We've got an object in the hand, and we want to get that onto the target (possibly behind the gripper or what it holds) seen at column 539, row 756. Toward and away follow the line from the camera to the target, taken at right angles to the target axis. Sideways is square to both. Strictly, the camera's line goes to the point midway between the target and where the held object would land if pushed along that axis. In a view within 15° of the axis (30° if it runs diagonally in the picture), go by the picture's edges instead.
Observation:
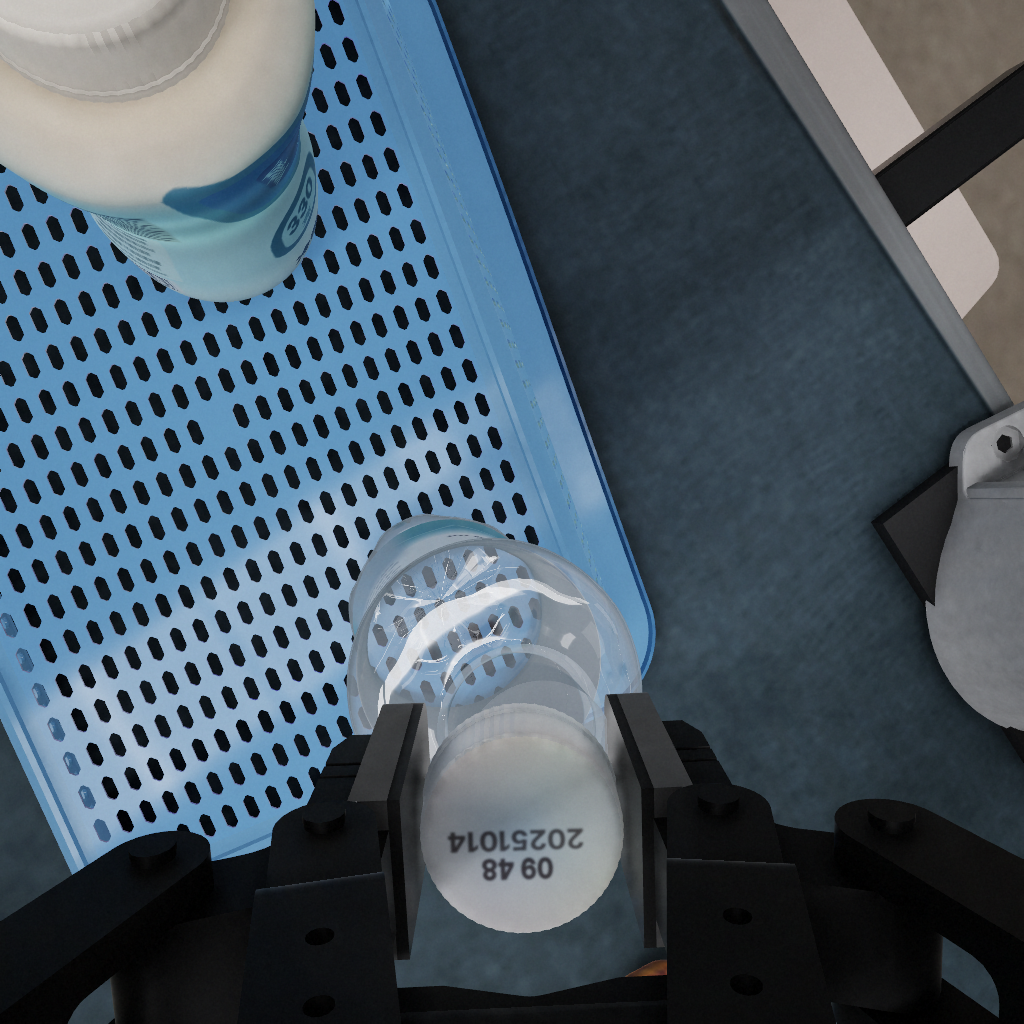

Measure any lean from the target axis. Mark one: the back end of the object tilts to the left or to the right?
left
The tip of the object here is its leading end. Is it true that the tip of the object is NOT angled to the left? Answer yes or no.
yes
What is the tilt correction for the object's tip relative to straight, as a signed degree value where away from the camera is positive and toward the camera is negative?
-6°
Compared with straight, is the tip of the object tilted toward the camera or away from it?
The tip is tilted 6° away from the camera.
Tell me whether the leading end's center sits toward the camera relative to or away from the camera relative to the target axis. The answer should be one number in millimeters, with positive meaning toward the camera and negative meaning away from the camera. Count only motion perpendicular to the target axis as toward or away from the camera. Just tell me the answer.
-2.7
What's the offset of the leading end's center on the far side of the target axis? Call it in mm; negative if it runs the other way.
+2.7
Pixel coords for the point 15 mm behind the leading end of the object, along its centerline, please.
(522, 835)
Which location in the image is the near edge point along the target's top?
(502, 691)
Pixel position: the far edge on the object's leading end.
(566, 883)
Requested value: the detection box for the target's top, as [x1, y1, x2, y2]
[463, 681, 614, 831]
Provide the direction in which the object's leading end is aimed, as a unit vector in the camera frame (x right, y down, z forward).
[0.00, -0.04, 1.00]
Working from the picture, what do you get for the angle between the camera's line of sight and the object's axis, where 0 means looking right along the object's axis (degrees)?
19°
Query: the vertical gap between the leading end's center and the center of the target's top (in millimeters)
4.0 mm
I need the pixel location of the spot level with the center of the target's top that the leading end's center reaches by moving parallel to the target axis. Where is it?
(516, 790)
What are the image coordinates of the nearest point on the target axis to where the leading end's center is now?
(545, 764)
